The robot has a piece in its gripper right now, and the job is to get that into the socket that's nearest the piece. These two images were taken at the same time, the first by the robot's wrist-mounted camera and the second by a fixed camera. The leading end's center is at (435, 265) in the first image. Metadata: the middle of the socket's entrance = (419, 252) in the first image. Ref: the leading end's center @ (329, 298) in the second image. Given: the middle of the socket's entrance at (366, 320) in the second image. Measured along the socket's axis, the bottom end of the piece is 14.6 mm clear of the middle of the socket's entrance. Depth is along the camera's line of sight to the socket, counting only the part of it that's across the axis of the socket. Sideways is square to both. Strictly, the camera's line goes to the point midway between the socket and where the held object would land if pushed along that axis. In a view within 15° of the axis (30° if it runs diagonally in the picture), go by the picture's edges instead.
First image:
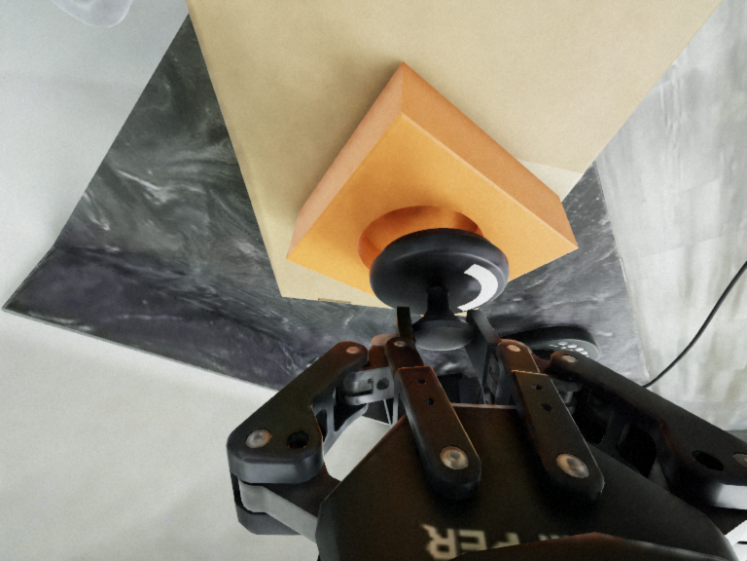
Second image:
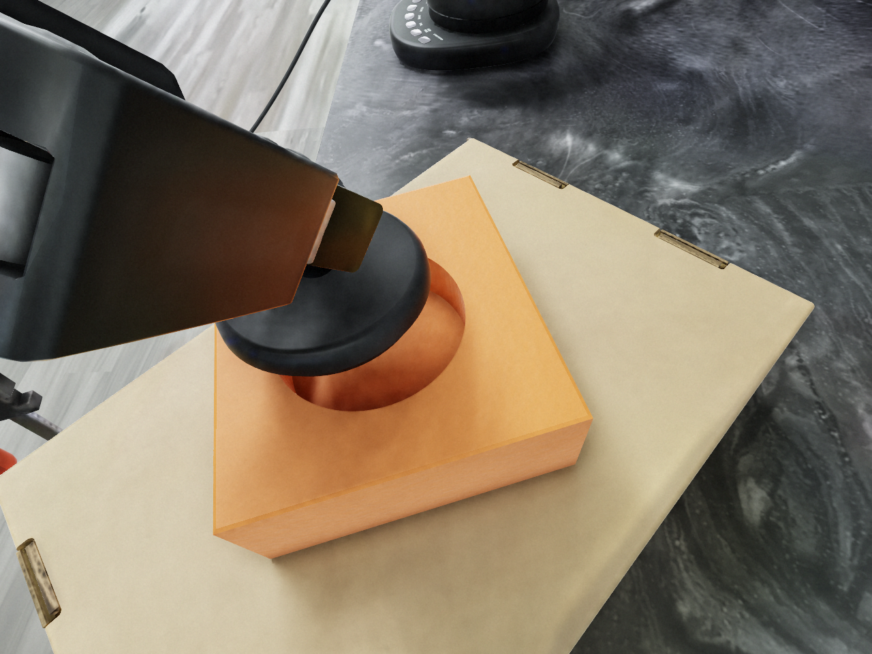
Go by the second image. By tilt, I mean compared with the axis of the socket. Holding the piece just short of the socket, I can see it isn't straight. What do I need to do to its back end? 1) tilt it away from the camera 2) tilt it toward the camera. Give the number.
2

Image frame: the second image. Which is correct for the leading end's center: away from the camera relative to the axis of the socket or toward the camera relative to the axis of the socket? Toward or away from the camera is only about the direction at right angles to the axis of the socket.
away

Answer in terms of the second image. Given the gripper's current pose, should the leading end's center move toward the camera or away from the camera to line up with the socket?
toward

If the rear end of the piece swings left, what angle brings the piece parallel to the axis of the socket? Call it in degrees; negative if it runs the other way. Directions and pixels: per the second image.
2
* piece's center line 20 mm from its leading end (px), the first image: (437, 296)
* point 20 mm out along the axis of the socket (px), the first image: (420, 279)
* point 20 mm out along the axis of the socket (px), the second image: (354, 287)
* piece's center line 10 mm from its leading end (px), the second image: (322, 279)
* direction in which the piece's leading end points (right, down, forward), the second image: [0.09, 0.61, 0.78]
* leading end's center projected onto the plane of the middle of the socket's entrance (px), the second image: (340, 321)
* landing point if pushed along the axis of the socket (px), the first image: (434, 246)
